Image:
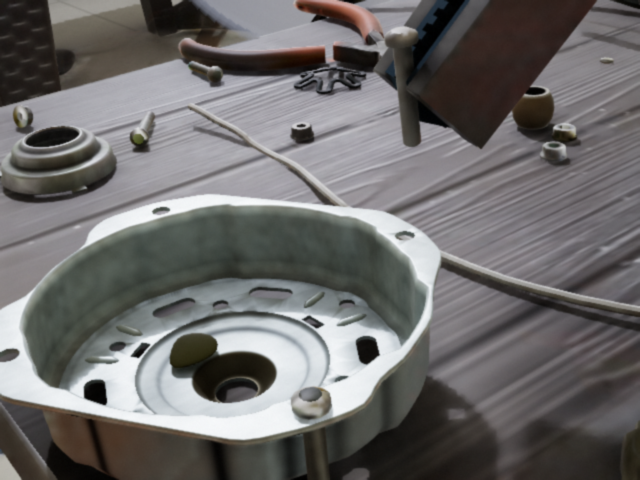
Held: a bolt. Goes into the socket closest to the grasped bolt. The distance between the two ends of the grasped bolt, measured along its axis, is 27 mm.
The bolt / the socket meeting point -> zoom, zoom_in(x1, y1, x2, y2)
zoom_in(260, 0, 550, 290)
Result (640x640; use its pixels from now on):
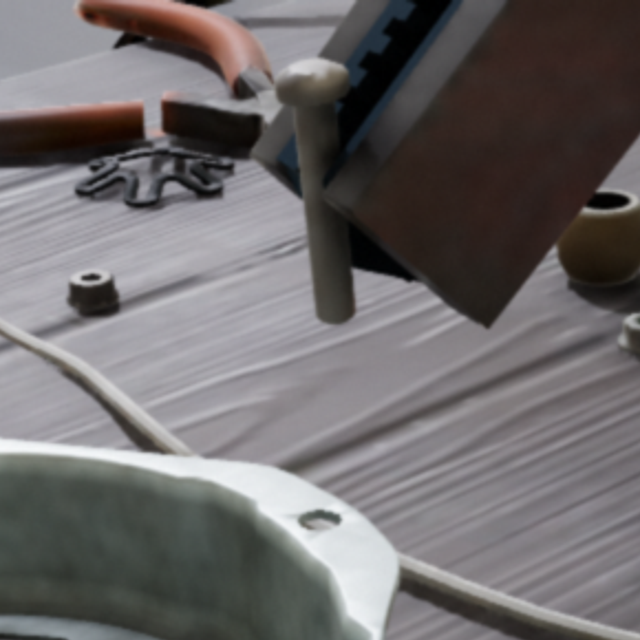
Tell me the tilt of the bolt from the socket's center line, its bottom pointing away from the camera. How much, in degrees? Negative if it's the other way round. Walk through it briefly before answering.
Bottom at [336, 318]
20 mm back along its center line: [317, 138]
If it were straight, that would be at [331, 132]
The difference has a component of 4.2 px closer to the camera
At about 3.15 px/mm, that's 4.2 / 3.15 = 1.3 mm
Its rear end leans asin(1.3 / 20) = 4° that way, so its bottom points farther from the camera
So: 4
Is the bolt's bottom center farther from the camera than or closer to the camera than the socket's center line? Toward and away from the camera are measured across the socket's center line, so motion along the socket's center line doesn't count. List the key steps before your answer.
Bottom at [336, 318], socket at [319, 520]
Gap along the axis ≈ 20.8 mm
Pushed straight in, it lands at [341, 495]
Its miss has a component of 24.6 px farther from the camera
Scale that way ≈ 4.37 px/mm
Offset = 24.6 / 4.37 = 5.6 mm
So: farther
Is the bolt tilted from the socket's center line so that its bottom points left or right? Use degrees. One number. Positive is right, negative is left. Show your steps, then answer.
Bottom at [336, 318]
20 mm back along its center line: [317, 138]
If it were straight, that would be at [331, 132]
The difference has a component of 14.2 px left
At about 10.11 px/mm, that's 14.2 / 10.11 = 1.4 mm
Its rear end leans asin(1.4 / 20) = 4° that way, so its bottom points right
So: 4
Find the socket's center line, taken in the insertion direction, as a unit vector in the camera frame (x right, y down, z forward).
[0.07, 0.88, 0.48]
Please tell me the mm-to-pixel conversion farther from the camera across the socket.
4.5
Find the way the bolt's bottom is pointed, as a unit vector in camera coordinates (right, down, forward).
[0.15, 0.84, 0.53]
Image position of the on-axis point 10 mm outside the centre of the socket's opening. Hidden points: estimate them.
[317, 436]
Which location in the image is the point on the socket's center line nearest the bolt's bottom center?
[314, 341]
